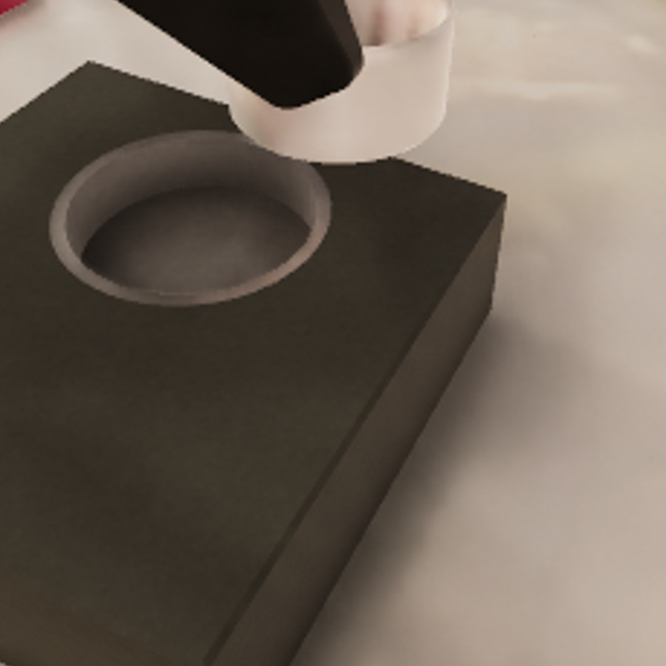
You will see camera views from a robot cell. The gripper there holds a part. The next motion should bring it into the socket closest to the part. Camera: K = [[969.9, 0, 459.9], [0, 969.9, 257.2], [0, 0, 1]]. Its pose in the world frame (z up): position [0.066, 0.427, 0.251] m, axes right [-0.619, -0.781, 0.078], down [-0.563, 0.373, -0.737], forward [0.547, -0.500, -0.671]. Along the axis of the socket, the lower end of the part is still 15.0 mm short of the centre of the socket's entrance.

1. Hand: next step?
Swing the part's top 5.4° toward the viewer, pivoting on its bottom. Move the part 19.6 mm to the left. Then push it straight in.

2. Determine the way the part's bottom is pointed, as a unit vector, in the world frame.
[-0.08, 0.04, -1.00]

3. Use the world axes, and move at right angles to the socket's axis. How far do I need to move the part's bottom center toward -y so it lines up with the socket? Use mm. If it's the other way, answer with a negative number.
-17.3

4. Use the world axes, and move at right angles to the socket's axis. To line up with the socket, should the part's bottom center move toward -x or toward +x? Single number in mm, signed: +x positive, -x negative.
9.2

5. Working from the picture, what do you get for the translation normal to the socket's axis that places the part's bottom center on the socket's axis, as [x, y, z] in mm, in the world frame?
[9.2, 17.3, 0.0]
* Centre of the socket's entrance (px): (194, 209)
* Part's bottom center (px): (339, 110)
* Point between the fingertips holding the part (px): (370, 40)
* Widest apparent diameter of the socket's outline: 253 px
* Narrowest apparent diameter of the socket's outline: 155 px
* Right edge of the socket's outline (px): (317, 202)
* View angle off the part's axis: 61.4°
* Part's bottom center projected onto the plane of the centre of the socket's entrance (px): (339, 201)
